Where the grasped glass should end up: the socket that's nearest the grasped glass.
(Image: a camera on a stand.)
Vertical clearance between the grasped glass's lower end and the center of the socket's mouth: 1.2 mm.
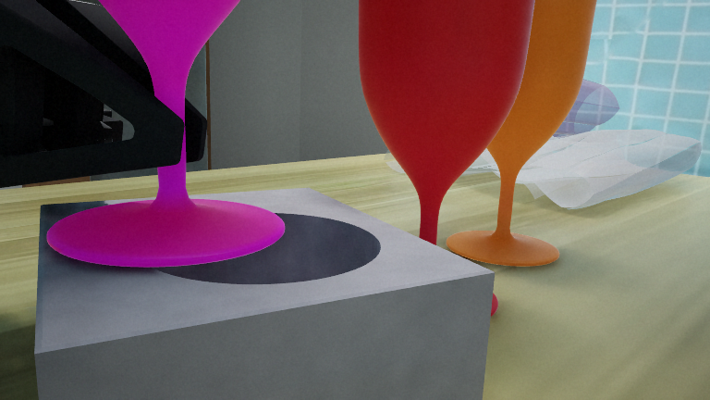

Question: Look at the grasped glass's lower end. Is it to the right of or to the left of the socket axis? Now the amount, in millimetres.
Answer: 29 mm left
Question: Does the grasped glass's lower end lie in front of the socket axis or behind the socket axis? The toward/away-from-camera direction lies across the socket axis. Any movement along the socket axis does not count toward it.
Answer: behind
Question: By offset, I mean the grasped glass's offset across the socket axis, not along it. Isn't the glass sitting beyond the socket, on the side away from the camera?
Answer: Yes
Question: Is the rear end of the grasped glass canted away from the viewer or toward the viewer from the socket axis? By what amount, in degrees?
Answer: 0°
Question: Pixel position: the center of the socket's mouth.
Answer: (262, 241)
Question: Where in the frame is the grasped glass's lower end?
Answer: (173, 230)
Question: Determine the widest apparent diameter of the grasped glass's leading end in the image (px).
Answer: 238
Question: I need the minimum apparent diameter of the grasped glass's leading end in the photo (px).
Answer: 62
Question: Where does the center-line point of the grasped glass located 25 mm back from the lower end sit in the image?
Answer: (171, 157)
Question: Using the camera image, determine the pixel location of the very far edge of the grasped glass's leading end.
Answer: (180, 205)
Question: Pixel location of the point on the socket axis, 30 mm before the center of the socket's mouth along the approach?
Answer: (263, 152)
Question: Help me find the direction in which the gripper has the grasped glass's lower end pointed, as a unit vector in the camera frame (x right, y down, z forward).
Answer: [-0.04, 0.98, 0.22]
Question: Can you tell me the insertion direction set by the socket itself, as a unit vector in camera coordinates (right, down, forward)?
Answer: [-0.04, 0.98, 0.21]
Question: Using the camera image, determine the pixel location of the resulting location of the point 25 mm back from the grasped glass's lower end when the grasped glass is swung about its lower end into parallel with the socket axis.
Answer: (171, 157)
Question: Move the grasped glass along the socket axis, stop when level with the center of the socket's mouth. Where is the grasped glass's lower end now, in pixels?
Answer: (173, 233)
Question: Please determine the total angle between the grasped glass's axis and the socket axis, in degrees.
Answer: 0
